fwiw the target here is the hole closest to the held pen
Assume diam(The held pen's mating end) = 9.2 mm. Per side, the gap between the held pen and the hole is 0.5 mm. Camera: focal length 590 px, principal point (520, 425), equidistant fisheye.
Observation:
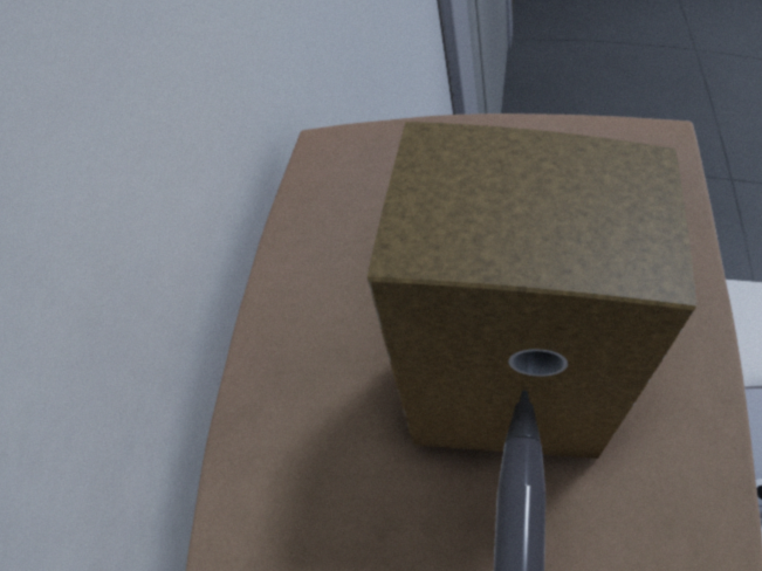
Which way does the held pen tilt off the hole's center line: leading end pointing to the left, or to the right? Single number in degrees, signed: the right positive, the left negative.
-1

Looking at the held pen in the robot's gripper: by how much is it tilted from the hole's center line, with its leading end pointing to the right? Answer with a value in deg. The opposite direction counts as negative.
-1

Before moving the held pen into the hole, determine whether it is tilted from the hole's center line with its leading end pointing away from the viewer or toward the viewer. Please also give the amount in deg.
4 degrees away

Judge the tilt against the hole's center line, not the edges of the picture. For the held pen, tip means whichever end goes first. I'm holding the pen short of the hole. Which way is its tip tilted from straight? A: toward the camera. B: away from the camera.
B

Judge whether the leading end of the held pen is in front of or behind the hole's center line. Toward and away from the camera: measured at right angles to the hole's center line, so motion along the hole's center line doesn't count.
Behind
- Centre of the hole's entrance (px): (538, 363)
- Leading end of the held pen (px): (524, 390)
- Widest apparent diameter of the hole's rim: 51 px
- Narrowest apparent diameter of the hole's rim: 23 px
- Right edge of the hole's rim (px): (563, 364)
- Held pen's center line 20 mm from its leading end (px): (521, 482)
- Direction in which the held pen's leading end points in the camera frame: [0.03, -0.91, 0.42]
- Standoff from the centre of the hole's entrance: 4.3 mm
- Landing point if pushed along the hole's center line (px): (525, 371)
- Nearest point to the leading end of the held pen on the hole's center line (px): (537, 382)
